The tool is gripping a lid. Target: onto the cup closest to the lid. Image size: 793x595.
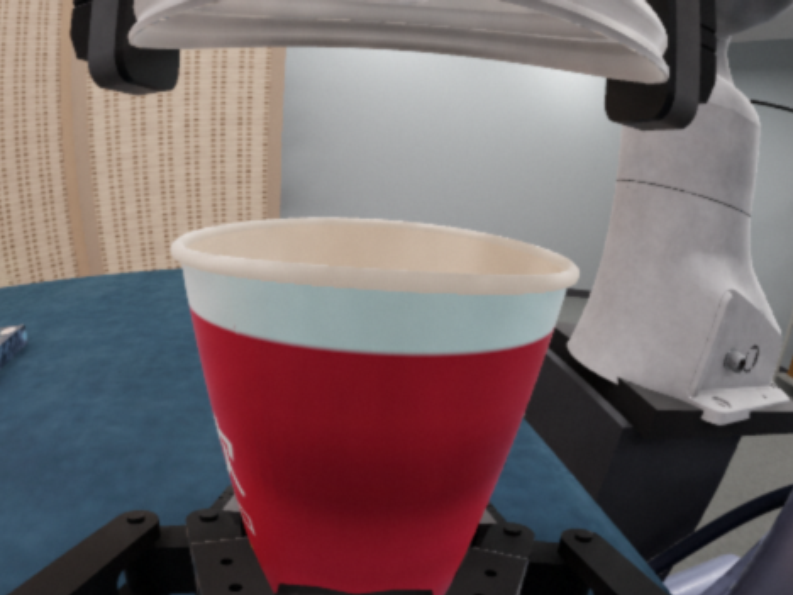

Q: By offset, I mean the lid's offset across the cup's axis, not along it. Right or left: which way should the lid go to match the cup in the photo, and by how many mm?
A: Left, 2.1 mm
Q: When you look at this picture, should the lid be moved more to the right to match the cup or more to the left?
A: left
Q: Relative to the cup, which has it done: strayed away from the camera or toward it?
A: toward
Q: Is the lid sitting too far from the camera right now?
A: No
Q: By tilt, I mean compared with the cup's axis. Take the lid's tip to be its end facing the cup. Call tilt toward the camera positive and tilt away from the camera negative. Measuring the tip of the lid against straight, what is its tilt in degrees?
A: -13°
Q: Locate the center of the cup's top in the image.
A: (376, 233)
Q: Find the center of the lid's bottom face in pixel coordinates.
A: (400, 35)
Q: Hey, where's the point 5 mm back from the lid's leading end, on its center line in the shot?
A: (401, 7)
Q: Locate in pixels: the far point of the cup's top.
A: (379, 219)
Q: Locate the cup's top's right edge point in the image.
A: (566, 255)
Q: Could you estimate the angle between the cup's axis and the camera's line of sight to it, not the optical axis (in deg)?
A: 84
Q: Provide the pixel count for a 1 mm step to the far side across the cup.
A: 0.5
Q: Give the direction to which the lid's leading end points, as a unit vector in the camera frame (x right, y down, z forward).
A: [-0.04, 0.75, 0.66]
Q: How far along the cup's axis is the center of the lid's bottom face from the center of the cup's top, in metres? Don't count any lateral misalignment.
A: 0.0365 m
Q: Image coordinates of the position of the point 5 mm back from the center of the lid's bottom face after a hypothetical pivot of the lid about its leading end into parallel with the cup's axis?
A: (401, 9)
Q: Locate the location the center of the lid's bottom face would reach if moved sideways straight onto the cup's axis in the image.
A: (386, 56)
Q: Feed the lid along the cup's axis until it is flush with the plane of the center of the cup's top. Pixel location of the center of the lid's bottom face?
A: (387, 243)
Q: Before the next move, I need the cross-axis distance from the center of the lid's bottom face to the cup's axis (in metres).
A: 0.0144
